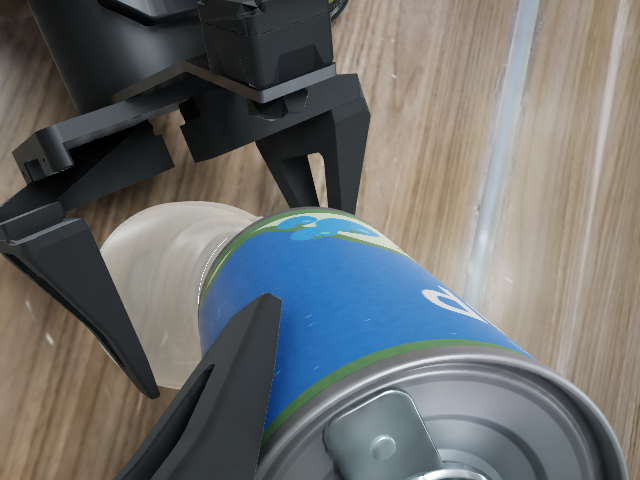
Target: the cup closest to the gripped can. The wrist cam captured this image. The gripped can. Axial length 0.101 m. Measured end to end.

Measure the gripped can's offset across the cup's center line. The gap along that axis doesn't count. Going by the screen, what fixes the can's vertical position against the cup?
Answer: Bring it higher

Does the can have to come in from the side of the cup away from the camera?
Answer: No

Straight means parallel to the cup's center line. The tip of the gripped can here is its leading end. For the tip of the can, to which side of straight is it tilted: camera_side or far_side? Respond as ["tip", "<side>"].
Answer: ["tip", "far_side"]

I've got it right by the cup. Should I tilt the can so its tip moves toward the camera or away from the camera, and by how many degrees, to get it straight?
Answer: Tip toward the camera, 14.8°

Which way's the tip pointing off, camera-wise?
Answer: Away from the camera.

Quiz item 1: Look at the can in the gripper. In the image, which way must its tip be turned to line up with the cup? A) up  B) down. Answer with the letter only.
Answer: B
